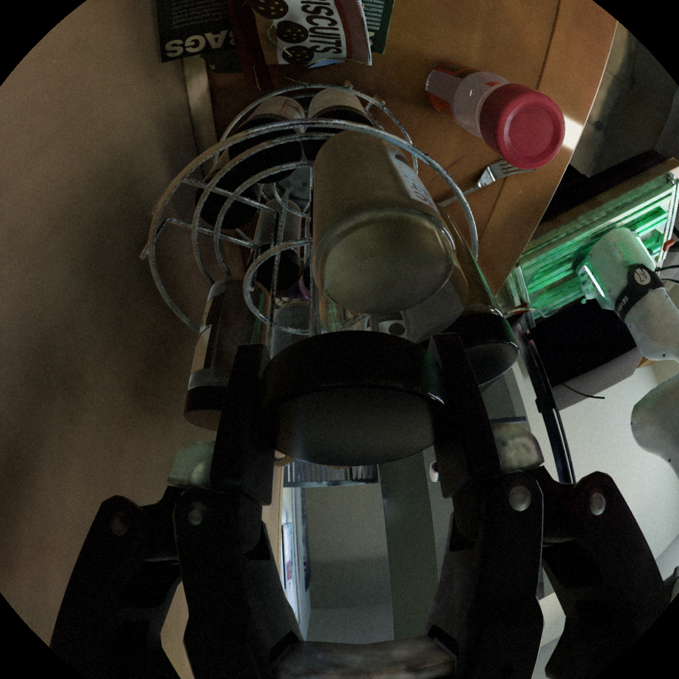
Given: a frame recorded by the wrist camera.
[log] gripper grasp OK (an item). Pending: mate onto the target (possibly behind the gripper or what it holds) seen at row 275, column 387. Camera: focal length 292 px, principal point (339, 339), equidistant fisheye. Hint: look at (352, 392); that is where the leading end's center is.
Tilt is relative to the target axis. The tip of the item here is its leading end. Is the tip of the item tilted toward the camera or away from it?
away
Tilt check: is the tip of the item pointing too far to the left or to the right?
right
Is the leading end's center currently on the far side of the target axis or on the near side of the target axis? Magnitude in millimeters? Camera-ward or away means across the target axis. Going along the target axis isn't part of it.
far side, 6.5 mm
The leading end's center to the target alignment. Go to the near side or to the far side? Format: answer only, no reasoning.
near side
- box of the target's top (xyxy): [322, 221, 449, 314]
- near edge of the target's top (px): (383, 222)
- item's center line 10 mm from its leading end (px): (353, 428)
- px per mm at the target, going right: 3.4
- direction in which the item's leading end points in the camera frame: [0.00, -0.74, 0.67]
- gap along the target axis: 31.3 mm
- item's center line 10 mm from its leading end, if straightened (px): (355, 430)
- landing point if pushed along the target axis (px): (343, 297)
